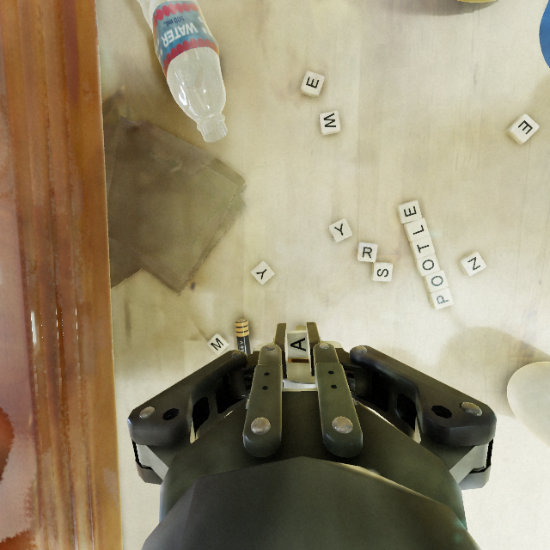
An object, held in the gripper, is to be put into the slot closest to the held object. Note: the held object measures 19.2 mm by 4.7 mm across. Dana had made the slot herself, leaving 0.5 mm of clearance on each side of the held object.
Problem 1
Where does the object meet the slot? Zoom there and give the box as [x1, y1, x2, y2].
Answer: [240, 280, 340, 380]
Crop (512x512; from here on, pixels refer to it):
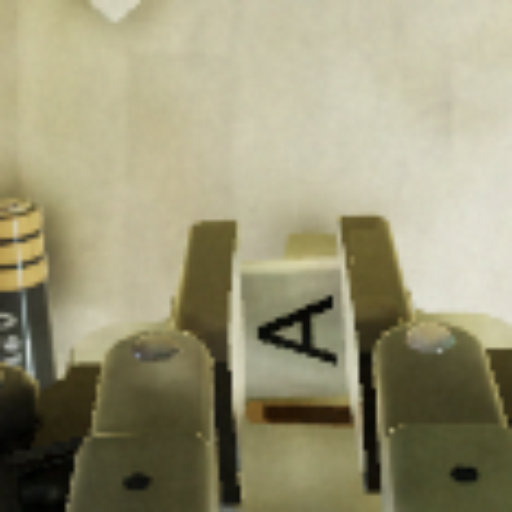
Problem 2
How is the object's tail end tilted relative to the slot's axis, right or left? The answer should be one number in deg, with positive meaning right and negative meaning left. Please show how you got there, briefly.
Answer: Leading end at (296, 392)
10 mm back along its center line: (293, 325)
If it were straight, that would be at (296, 325)
The difference has a component of 3.8 px left
At about 6.93 px/mm, that's 3.8 / 6.93 = 0.5 mm
Its tail end leans asin(0.5 / 10) = 3° that way, so its leading end points right
=> -3
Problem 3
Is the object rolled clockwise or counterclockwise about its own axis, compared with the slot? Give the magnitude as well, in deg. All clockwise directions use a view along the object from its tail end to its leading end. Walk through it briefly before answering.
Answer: Across its leading end, its midline runs from (231, 393) to (362, 390)
Matched to the slot, that would run from (231, 393) to (362, 391)
So it's rolled about 1° counterclockwise
=> 1 degree counterclockwise
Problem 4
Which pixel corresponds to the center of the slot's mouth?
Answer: (332, 415)
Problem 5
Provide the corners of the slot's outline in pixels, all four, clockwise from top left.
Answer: (263, 404), (400, 408), (404, 426), (262, 421)
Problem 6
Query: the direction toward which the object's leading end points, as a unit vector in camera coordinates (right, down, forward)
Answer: [0.06, 0.99, 0.10]
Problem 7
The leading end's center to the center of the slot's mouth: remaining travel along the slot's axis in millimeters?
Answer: 3.4 mm
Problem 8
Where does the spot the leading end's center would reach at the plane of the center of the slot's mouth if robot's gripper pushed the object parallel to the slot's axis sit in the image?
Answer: (296, 415)
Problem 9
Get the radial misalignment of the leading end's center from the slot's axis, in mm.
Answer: 5.3
